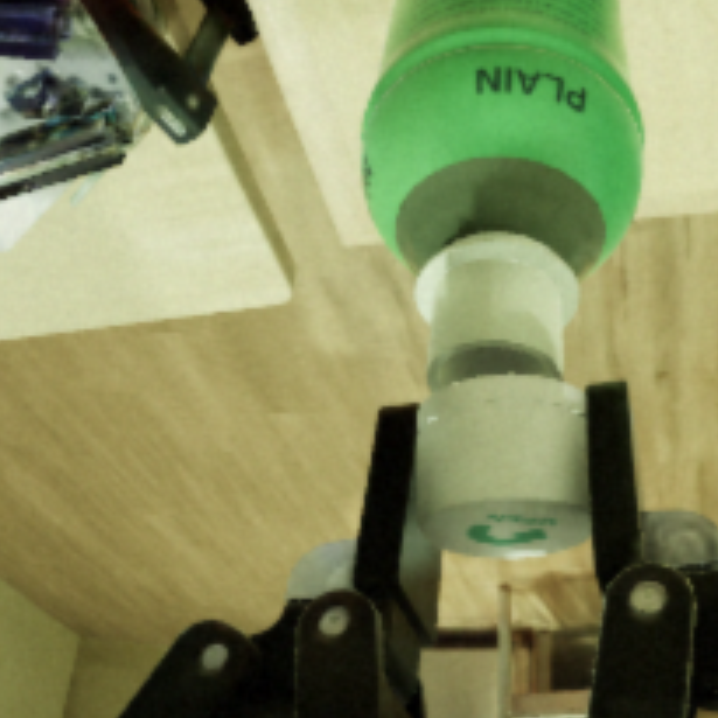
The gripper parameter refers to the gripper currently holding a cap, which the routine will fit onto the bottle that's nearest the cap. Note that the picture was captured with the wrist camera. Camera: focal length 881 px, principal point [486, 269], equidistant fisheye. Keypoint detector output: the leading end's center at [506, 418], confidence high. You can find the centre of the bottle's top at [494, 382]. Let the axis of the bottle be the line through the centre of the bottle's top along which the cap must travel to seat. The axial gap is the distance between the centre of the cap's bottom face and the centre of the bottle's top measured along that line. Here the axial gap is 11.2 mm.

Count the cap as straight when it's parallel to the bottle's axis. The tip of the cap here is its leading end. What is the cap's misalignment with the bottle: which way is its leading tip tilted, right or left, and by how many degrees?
Left, 3 degrees
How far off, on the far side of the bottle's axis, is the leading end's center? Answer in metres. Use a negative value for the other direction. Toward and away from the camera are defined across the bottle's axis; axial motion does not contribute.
-0.0054
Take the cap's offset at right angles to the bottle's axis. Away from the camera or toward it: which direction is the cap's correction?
Away from the camera.
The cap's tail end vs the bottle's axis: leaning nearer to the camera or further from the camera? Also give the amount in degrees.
Further, 6°
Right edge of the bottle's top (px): [563, 383]
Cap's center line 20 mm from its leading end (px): [509, 528]
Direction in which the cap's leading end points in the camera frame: [-0.02, -0.80, 0.60]
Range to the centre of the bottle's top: 16.2 cm
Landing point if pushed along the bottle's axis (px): [507, 365]
